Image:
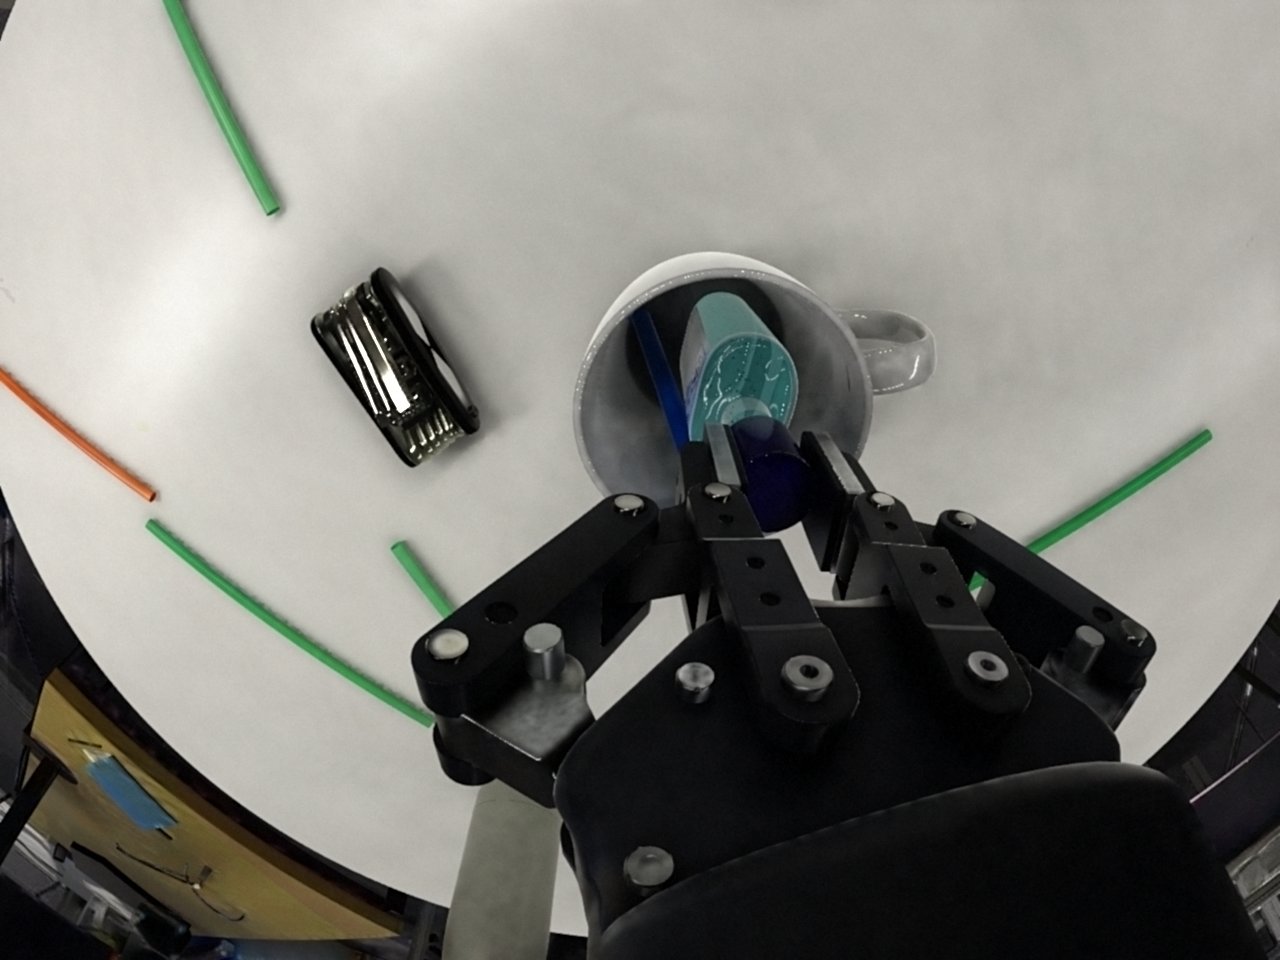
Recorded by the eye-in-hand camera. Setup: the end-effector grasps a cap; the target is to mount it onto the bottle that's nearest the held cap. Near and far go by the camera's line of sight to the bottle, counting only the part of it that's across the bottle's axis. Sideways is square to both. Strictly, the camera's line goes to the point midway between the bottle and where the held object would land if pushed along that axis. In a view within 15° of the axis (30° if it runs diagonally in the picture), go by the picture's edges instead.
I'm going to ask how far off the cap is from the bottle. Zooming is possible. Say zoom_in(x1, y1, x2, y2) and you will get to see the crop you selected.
zoom_in(650, 340, 820, 510)
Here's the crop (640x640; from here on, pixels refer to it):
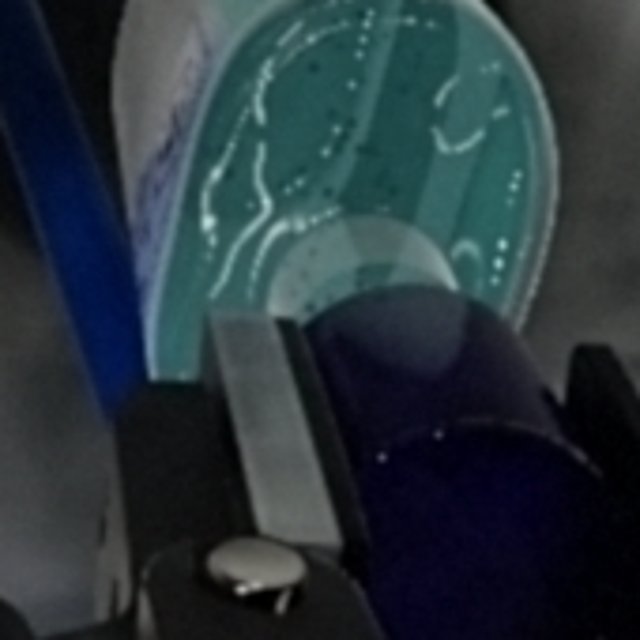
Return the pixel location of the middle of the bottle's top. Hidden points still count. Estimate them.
(366, 307)
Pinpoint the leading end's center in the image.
(400, 418)
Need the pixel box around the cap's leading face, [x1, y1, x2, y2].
[255, 281, 542, 547]
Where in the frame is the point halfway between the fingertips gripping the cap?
(407, 466)
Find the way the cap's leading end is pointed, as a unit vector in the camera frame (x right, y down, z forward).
[0.01, -0.46, 0.89]
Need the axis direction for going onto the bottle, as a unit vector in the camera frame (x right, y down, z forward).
[0.02, -0.46, 0.89]
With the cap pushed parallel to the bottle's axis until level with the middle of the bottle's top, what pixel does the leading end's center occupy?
(377, 353)
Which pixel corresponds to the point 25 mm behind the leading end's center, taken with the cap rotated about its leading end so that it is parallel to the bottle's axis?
(455, 575)
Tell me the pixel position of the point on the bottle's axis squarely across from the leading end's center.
(388, 369)
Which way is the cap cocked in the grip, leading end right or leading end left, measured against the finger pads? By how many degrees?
0.0 degrees
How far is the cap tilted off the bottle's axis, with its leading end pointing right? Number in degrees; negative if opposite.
-0.8
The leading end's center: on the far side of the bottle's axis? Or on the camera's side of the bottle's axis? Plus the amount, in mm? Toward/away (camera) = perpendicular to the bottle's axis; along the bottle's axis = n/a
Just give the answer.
Far side, 4.1 mm
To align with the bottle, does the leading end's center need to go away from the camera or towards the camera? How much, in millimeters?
Towards, 4.1 mm
